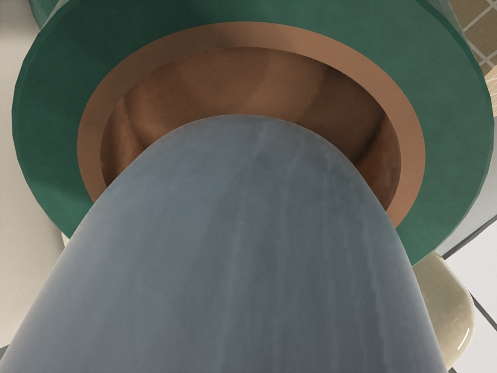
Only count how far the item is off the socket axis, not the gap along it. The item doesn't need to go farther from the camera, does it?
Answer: No, it doesn't.
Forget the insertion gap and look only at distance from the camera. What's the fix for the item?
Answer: Move it toward the camera.
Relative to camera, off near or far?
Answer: Far
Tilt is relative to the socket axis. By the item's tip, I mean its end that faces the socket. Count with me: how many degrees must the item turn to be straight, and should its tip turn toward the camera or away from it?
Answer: 3 degrees, away from the camera.
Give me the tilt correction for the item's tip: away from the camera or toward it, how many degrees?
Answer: Away from the camera, 3°
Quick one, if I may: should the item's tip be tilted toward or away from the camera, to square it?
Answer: Away
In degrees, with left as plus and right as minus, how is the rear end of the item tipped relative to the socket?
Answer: +2°
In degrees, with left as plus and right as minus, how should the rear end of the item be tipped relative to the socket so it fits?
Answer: -2°
